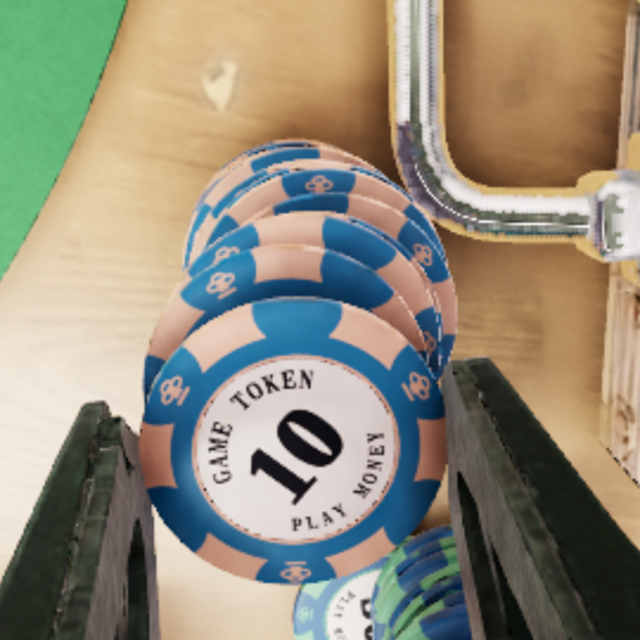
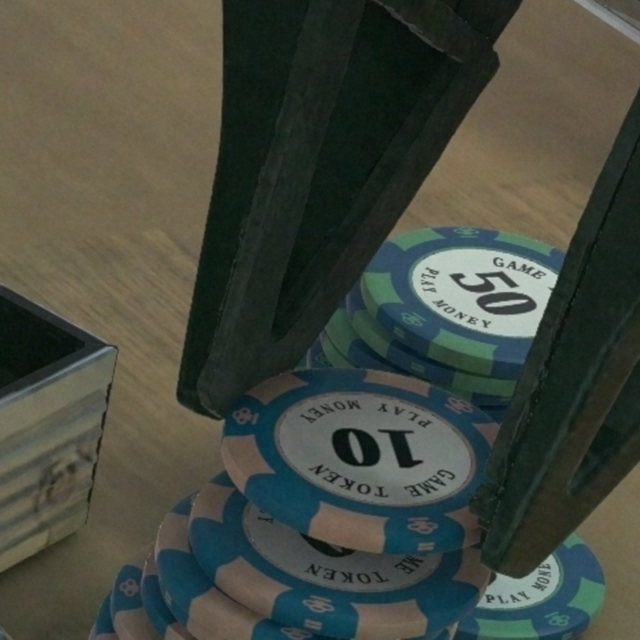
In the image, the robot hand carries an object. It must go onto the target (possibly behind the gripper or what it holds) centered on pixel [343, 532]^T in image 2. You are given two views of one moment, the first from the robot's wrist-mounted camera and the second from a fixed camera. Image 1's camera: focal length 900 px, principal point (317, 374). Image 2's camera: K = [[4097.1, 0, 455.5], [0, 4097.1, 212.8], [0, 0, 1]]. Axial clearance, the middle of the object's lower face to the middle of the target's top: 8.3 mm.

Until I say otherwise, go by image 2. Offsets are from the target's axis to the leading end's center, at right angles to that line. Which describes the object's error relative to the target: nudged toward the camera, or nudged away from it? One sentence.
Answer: It's nudged away from the camera.
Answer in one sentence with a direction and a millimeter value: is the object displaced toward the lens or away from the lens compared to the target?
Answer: It is displaced 3.5 mm away from the lens.
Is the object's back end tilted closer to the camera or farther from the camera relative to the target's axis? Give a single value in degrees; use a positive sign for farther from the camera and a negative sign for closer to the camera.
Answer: -1.3
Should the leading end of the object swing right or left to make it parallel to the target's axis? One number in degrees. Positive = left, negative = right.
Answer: 0.7
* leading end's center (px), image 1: (295, 442)
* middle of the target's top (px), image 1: (288, 391)
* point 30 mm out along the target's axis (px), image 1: (303, 498)
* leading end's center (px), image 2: (371, 468)
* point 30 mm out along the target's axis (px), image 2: (386, 336)
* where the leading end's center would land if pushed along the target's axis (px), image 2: (359, 521)
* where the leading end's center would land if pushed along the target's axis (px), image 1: (291, 416)
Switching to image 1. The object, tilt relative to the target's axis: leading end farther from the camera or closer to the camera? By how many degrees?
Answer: farther, 1.5°
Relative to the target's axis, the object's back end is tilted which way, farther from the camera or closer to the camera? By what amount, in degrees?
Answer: closer, 1.5°
